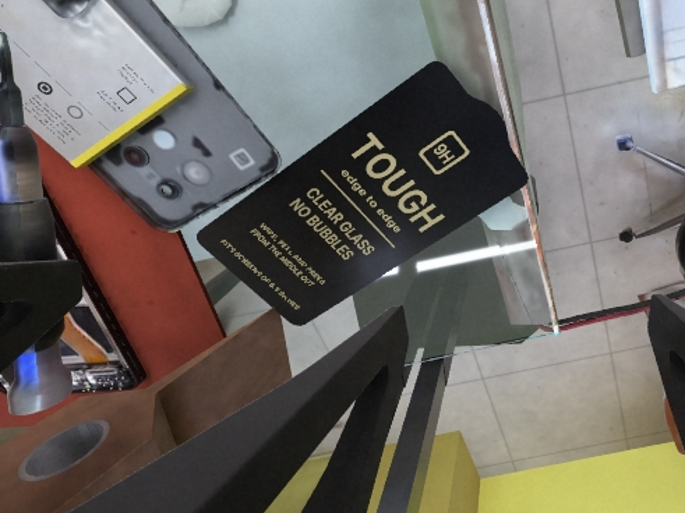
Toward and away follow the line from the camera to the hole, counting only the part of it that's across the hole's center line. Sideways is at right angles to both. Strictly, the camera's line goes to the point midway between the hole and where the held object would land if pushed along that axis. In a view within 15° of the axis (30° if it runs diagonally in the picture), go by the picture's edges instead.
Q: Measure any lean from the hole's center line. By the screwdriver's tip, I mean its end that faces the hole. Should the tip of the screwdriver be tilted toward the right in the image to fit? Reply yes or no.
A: yes

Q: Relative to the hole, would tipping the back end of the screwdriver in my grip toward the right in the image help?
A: No

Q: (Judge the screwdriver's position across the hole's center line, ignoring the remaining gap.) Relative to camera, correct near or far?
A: Near

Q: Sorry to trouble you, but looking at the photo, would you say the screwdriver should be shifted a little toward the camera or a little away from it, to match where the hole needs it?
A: toward

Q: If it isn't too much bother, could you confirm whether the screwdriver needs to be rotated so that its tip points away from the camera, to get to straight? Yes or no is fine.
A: Yes
